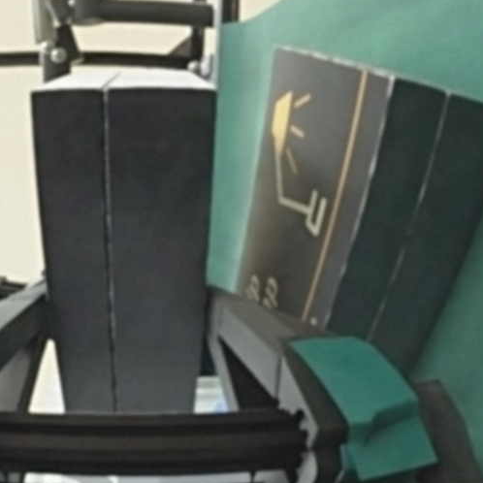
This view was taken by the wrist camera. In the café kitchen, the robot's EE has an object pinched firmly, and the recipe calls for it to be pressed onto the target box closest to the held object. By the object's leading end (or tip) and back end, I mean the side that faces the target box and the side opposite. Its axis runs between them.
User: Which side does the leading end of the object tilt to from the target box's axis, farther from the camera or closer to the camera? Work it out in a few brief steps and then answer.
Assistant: If it were straight, the object would be seen about 78° from end-on
It's seen about 84° from end-on
Its back end leans 84 - 78 = 6° farther from the camera, so its leading end points closer to the camera
Answer: Closer
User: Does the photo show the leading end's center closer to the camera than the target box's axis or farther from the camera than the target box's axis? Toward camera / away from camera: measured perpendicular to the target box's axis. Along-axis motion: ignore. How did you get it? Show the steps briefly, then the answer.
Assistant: Leading end at [193, 252], target box at [283, 238]
Gap along the axis ≈ 31.7 mm
Pushed straight on, it lands at [265, 254]
Its miss has a component of 17.7 px farther from the camera
Scale that way ≈ 0.9 px/mm
Offset = 17.7 / 0.9 = 19.7 mm
Answer: Farther
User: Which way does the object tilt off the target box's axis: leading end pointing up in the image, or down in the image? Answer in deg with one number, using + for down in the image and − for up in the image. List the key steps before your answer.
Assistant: Leading end at [193, 252]
50 mm back along its center line: [73, 251]
If it were straight, that would be at [71, 251]
The difference has a component of 1.0 px down in the image
At about 2.44 px/mm, that's 1.0 / 2.44 = 0.4 mm
Its back end leans asin(0.4 / 50) = 0° that way
Answer: 0
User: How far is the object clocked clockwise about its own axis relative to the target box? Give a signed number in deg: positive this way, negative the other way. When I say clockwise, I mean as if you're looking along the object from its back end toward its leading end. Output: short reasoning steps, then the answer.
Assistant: Across its leading end, its midline runs from [185, 380] to [201, 78]
Matched to the target box, that would run from [184, 374] to [203, 79]
So it's rolled about 4° counterclockwise
Answer: -4
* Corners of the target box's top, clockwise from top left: [274, 43], [390, 74], [275, 445], [228, 314]
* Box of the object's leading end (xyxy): [180, 72, 220, 449]
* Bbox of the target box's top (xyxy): [228, 43, 390, 445]
